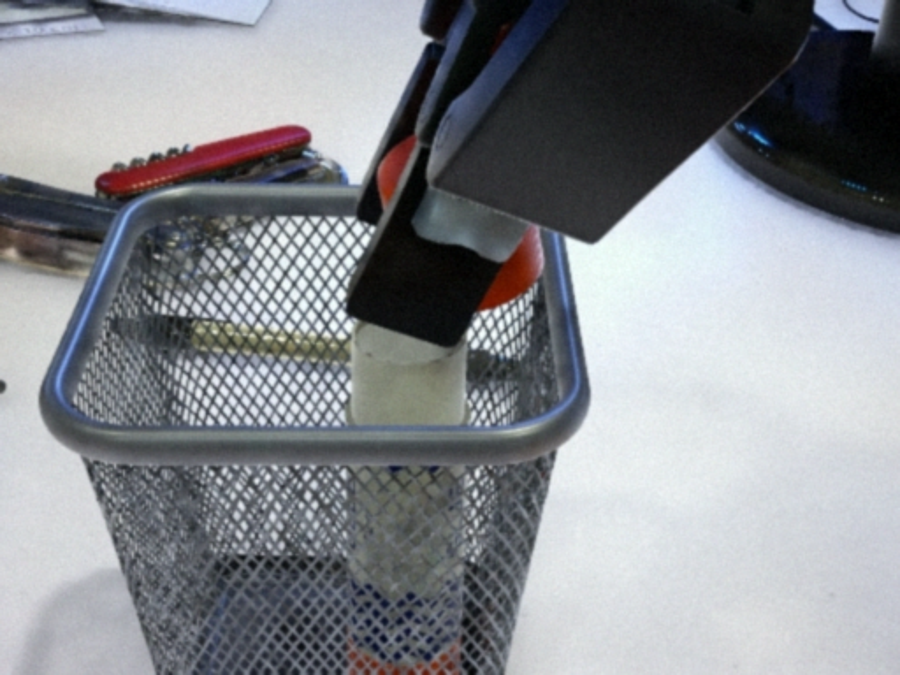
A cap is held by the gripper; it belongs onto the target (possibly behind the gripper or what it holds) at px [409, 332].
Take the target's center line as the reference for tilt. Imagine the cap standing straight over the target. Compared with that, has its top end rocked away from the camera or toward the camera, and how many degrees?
Toward the camera, 6 degrees.
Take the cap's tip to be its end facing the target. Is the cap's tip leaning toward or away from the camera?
It's leaning away from the camera.
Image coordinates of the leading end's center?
(472, 270)
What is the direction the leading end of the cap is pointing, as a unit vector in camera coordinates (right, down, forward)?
[0.17, 0.77, 0.61]
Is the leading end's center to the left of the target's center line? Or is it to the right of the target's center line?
right
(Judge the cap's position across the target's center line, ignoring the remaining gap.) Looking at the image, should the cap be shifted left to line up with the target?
Yes
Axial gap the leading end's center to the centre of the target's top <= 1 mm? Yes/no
no
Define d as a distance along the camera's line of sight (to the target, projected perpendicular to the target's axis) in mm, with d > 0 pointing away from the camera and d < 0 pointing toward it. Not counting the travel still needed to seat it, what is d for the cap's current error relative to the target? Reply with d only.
-10.6
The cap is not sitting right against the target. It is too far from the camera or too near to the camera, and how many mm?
Too near to the camera, by 10.6 mm.
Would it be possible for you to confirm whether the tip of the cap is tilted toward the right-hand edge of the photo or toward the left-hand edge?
It is tilted toward the right-hand edge.
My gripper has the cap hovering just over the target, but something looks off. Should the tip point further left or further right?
Further left.
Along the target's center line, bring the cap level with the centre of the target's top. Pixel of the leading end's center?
(468, 363)
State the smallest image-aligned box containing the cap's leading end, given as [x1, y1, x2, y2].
[401, 228, 543, 315]
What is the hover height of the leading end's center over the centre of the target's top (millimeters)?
20.9 mm
